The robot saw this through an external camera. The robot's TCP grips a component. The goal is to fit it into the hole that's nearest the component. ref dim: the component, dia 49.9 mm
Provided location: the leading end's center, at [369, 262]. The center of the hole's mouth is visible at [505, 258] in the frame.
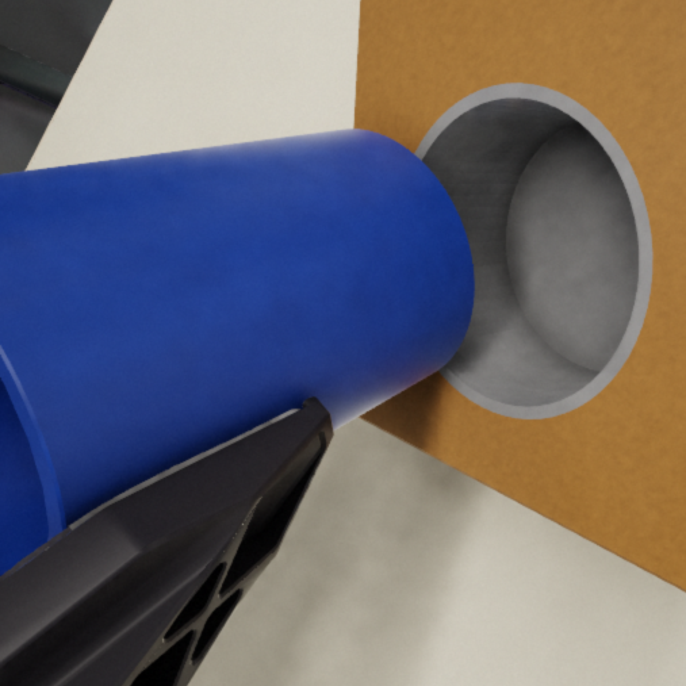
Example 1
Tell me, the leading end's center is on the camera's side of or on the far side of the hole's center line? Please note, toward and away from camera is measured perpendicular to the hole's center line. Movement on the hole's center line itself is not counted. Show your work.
Leading end at [369, 262], hole at [505, 258]
Gap along the axis ≈ 6.6 mm
Pushed straight in, it lands at [395, 259]
Its miss has a component of 109.5 px away from the camera
Scale that way ≈ 3.75 px/mm
Offset = 109.5 / 3.75 = 29.2 mm
So: Far side

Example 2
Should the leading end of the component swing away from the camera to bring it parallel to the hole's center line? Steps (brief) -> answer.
If it were straight, the component would be seen about 51° from end-on
It's seen about 45° from end-on
Its tail end leans 51 - 45 = 6° towards the camera, so its leading end points away from the camera
So: No

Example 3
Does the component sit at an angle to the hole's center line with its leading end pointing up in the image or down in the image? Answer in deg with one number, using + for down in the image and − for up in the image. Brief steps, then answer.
Leading end at [369, 262]
50 mm back along its center line: [128, 345]
If it were straight, that would be at [95, 288]
The difference has a component of 59.8 px down in the image
At about 7.08 px/mm, that's 59.8 / 7.08 = 8.4 mm
Its tail end leans asin(8.4 / 50) = 10° that way, so its leading end points up in the image
So: -10
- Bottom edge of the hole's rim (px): [520, 406]
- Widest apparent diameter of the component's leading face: 262 px
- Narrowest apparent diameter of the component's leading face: 183 px
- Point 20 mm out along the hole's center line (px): [423, 267]
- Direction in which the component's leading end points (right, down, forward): [0.52, -0.33, 0.79]
